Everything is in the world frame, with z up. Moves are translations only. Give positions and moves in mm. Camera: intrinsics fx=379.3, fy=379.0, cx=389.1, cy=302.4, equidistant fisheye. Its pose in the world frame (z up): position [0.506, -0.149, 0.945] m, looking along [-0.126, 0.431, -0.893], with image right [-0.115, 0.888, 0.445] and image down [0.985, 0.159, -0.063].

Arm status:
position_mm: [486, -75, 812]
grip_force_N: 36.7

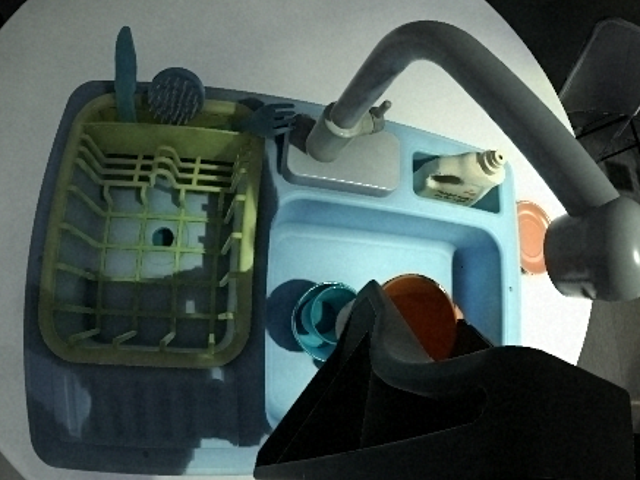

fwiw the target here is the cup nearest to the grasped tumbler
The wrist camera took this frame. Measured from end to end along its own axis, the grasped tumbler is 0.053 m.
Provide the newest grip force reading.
36.7 N
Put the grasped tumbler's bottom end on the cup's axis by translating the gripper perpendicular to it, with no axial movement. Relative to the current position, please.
[-10, 9, 0]
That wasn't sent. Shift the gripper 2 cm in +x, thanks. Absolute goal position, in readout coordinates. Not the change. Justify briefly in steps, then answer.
Now at [486, -75, 812]
Move by [20, 0, 0]
x: 486 + 20 = 506
y: -75 + 0 = -75
z: 812 + 0 = 812
Final answer: [506, -75, 812]
